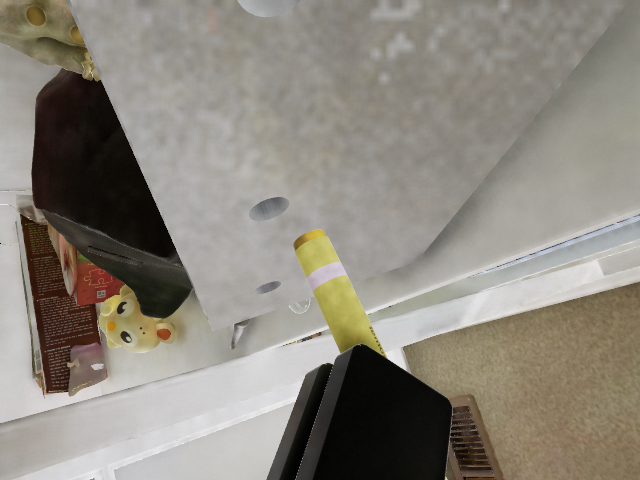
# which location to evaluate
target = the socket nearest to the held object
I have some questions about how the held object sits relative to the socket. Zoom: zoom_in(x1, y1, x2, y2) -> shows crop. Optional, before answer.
zoom_in(200, 70, 470, 340)
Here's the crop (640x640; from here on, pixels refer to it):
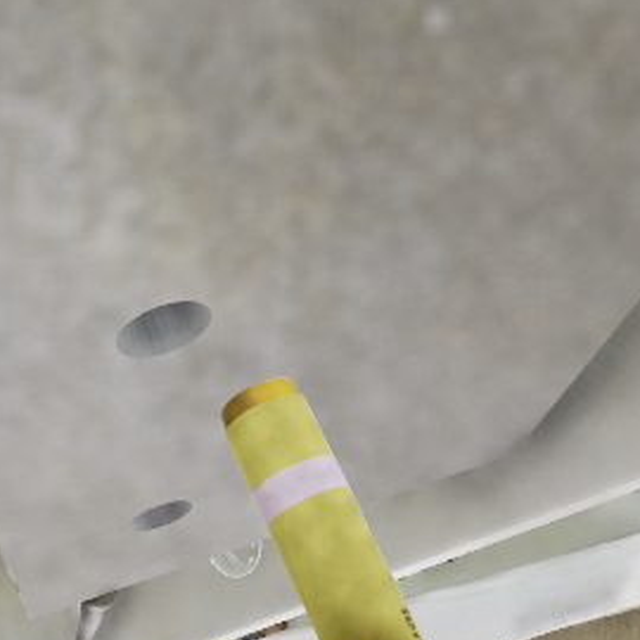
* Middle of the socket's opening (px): (164, 330)
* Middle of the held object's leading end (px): (256, 397)
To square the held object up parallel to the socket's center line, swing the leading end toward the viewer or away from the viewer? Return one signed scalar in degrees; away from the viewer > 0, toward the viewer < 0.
2
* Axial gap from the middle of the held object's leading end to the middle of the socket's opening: 0.95 cm
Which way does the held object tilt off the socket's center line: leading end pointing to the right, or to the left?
Left
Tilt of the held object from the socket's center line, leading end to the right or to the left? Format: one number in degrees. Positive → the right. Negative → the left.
-3
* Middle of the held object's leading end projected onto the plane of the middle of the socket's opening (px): (219, 308)
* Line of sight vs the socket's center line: 63°
